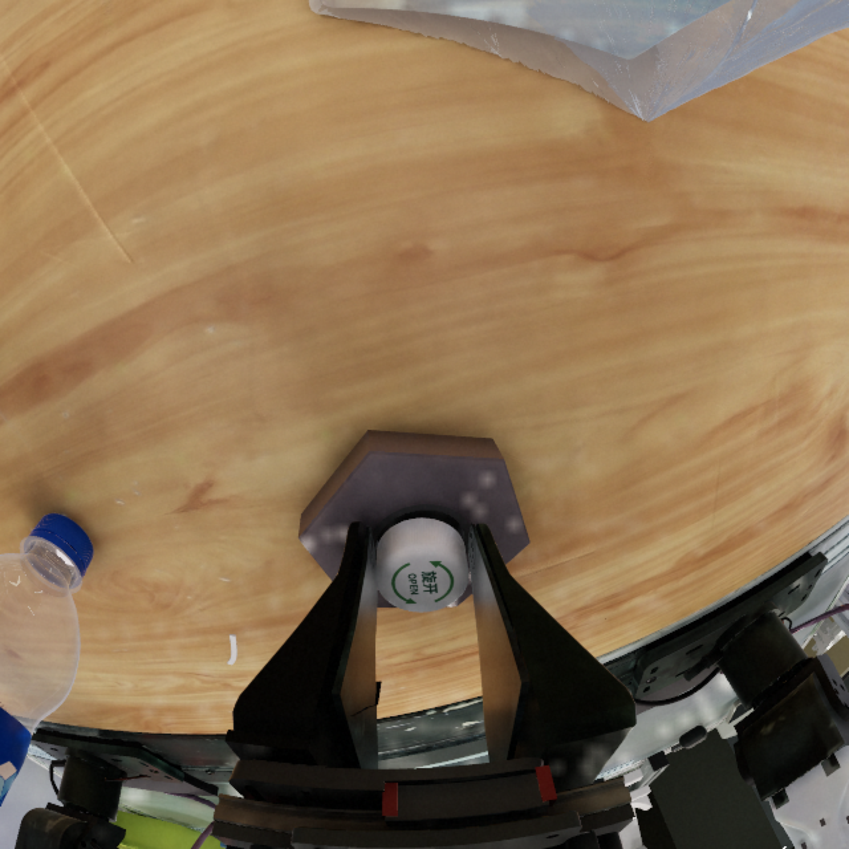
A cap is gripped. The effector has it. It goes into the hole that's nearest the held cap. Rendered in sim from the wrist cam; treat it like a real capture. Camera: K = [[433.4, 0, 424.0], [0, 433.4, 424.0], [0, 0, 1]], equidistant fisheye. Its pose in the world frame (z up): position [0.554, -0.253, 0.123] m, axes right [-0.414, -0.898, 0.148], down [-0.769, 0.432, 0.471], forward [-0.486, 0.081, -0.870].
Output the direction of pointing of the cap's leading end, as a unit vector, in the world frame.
[-0.14, -0.05, -0.99]
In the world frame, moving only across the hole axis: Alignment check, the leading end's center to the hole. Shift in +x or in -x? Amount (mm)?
-x, 0.4 mm
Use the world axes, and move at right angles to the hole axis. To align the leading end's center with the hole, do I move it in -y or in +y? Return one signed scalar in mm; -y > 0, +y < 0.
+0.4
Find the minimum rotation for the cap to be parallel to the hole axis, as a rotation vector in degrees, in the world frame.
[3, -8, 0]
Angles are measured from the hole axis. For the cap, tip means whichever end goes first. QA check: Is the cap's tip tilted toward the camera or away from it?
The tip is tilted 7° away from the camera.
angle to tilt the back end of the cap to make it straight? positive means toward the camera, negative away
-7°
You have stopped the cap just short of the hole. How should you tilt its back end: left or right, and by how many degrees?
Right, 5°
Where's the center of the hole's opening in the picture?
(420, 544)
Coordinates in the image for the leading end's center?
(421, 553)
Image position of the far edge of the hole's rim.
(426, 573)
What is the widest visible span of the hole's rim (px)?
89 px
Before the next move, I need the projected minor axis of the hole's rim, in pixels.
62 px
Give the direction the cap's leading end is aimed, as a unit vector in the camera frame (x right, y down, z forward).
[-0.04, -0.38, 0.93]
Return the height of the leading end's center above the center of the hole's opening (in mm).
4.7 mm
